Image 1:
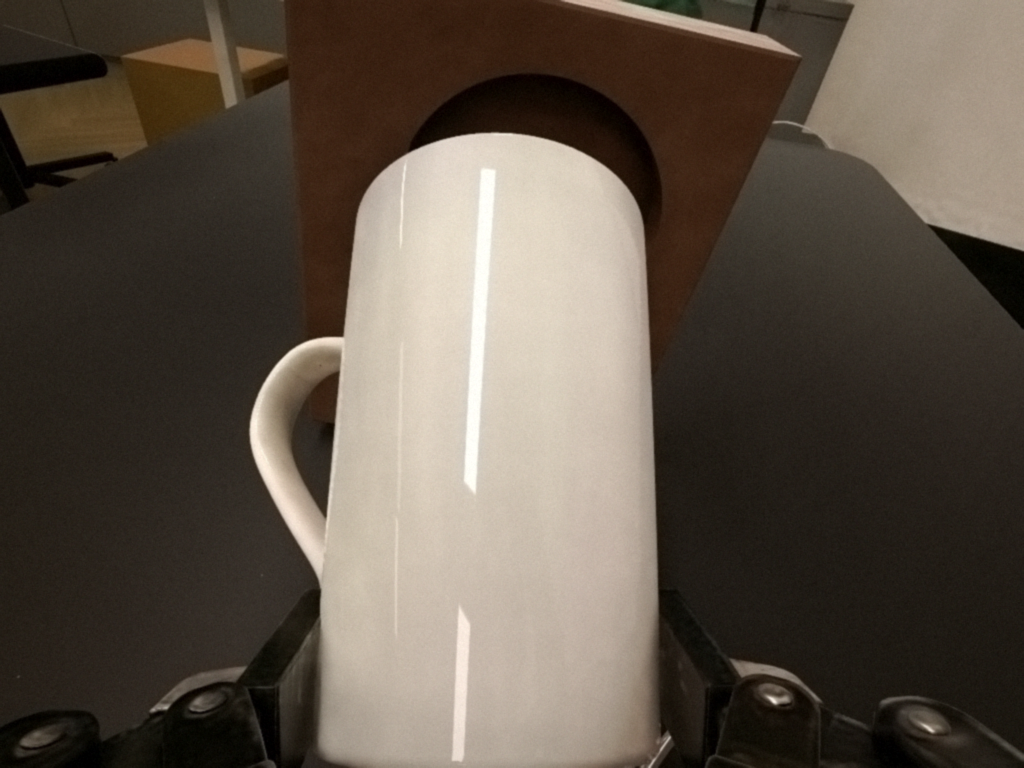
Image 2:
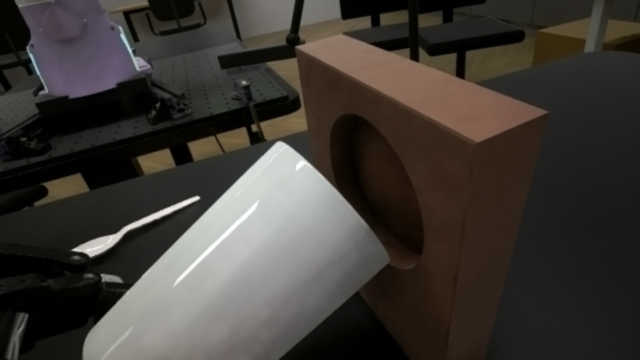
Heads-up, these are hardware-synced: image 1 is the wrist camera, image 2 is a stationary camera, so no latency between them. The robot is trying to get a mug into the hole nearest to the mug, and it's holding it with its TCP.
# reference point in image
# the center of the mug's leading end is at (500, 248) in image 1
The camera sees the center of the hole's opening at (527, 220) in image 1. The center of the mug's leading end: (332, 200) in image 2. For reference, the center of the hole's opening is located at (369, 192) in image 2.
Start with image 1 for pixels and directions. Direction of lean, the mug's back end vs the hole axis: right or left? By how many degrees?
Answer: 1.5 degrees right
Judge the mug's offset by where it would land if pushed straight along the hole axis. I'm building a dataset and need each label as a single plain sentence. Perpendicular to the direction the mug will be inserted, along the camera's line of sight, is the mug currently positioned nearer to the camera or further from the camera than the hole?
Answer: It is positioned further from the camera.
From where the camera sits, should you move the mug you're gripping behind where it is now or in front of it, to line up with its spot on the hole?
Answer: In front
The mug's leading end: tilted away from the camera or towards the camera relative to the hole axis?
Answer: towards
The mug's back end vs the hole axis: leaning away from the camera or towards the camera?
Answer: away
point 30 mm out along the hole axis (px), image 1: (527, 266)
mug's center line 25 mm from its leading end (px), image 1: (498, 317)
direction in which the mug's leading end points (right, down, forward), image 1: [0.01, -0.90, 0.45]
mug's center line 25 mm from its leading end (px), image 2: (298, 233)
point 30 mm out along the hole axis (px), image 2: (319, 214)
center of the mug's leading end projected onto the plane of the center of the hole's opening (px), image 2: (361, 188)
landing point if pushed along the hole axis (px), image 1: (502, 222)
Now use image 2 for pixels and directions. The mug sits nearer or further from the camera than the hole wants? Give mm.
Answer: Further, 7.3 mm.
